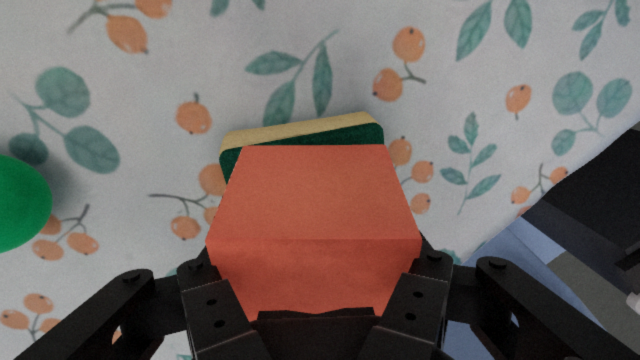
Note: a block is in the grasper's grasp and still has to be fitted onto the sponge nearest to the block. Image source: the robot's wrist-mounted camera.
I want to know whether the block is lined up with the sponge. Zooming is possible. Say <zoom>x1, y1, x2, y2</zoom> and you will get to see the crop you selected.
<zoom>140, 0, 500, 360</zoom>
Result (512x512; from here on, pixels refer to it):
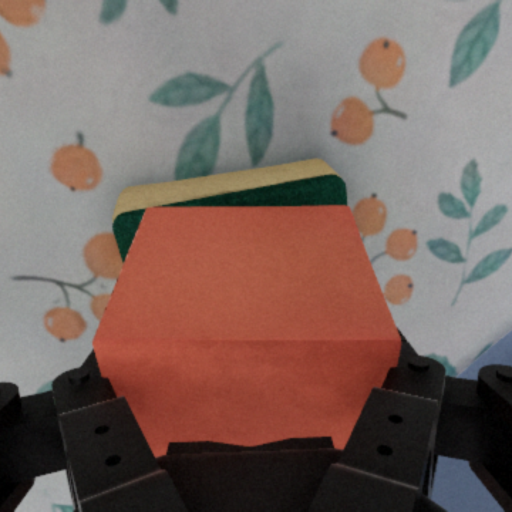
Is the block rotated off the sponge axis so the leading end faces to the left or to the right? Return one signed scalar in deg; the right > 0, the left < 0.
7
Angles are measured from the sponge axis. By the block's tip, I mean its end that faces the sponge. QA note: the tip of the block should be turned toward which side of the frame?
Left
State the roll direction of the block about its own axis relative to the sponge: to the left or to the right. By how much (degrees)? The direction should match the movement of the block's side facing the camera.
Right, 8 degrees
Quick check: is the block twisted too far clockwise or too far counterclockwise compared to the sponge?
clockwise
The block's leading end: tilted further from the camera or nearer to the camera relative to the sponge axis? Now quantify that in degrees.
Nearer, 7 degrees
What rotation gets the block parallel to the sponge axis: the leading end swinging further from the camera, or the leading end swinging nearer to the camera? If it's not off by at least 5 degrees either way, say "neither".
Further
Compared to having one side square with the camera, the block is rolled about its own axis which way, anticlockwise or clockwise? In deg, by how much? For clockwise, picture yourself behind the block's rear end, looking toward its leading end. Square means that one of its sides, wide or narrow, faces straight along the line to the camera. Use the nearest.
Clockwise, 1 degree
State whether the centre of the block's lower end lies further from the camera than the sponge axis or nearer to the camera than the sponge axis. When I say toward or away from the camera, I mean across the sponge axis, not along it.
Nearer
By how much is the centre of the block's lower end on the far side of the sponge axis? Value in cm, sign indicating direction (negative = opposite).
-0.83
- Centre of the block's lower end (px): (250, 284)
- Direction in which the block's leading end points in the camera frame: [-0.03, -0.54, 0.84]
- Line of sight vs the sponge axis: 26 degrees
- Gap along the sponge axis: 3.61 cm
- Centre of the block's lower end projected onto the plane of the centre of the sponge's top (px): (240, 247)
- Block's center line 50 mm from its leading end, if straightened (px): (269, 365)
